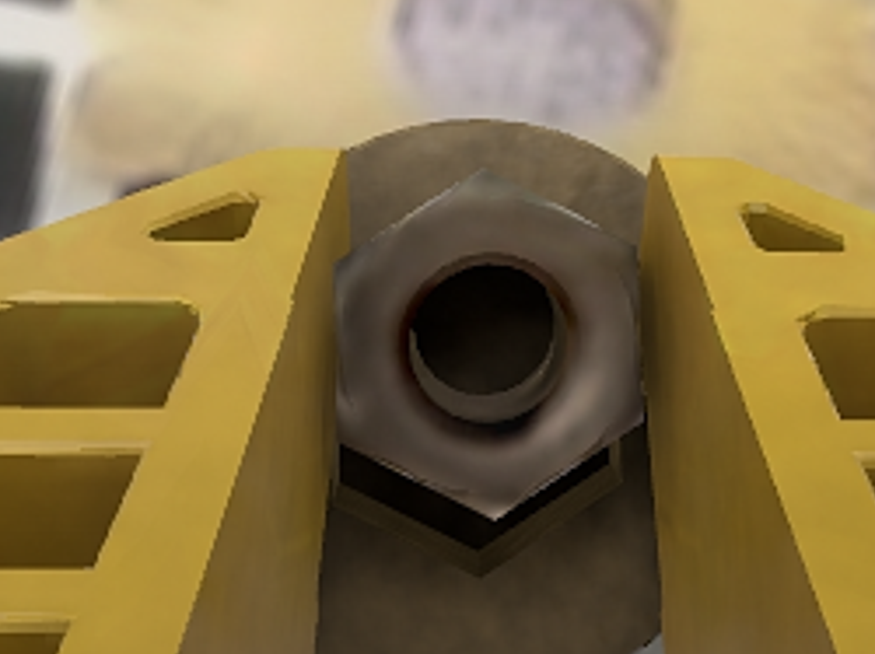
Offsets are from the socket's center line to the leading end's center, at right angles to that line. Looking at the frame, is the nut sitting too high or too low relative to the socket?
Too high

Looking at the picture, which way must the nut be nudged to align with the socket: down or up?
Down

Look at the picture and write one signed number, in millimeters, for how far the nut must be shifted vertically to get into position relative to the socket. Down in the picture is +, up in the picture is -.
+5.8 mm
